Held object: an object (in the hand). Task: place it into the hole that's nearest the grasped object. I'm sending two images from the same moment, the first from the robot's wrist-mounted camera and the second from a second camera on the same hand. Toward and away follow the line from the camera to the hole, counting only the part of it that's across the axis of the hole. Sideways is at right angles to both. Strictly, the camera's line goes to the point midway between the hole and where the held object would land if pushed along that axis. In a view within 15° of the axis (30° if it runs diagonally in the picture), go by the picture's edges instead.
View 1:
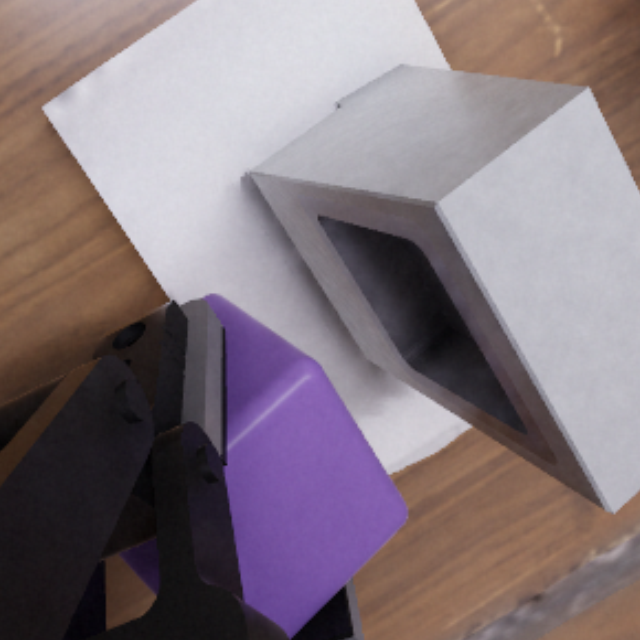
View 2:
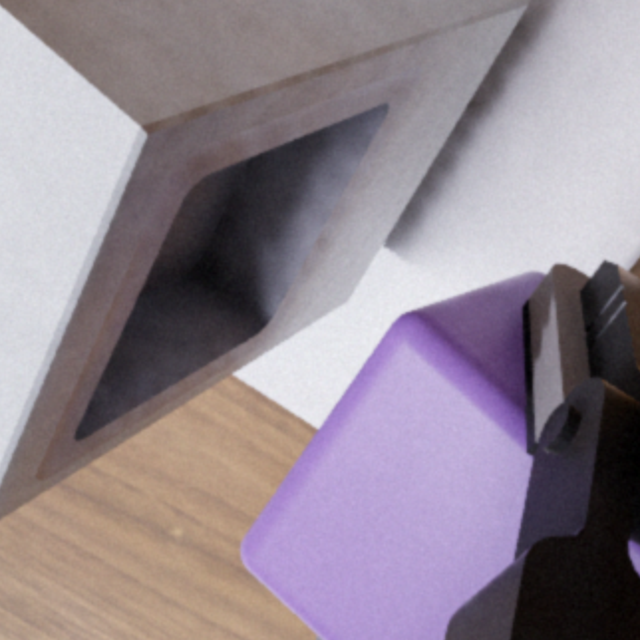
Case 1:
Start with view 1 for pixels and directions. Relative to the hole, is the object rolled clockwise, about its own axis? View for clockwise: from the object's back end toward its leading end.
Yes
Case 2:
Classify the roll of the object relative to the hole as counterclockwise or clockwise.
Clockwise
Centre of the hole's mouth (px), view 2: (236, 269)
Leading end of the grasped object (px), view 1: (308, 392)
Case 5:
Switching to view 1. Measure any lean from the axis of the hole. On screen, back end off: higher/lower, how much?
Lower, 3.4°
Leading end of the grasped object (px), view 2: (388, 400)
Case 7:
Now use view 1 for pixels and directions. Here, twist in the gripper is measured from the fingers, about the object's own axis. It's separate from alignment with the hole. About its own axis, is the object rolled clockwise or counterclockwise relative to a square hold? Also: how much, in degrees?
Clockwise, 0.8°
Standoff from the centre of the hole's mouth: 25.8 mm
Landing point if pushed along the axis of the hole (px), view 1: (409, 312)
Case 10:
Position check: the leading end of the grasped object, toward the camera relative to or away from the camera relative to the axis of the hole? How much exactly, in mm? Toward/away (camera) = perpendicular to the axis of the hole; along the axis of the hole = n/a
Away, 0.3 mm
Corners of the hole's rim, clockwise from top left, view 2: (191, 181), (396, 98), (266, 329), (67, 448)
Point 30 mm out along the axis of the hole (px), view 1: (293, 408)
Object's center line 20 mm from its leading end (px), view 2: (501, 503)
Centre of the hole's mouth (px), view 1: (411, 314)
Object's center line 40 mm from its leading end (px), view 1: (144, 540)
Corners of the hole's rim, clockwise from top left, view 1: (313, 213), (417, 241), (533, 440), (407, 366)
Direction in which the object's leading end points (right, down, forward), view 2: [-0.74, -0.67, 0.07]
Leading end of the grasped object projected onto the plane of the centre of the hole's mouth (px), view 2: (237, 270)
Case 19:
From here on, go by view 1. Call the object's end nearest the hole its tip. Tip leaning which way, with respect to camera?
Away from the camera.
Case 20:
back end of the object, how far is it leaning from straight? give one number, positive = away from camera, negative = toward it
-3.3°
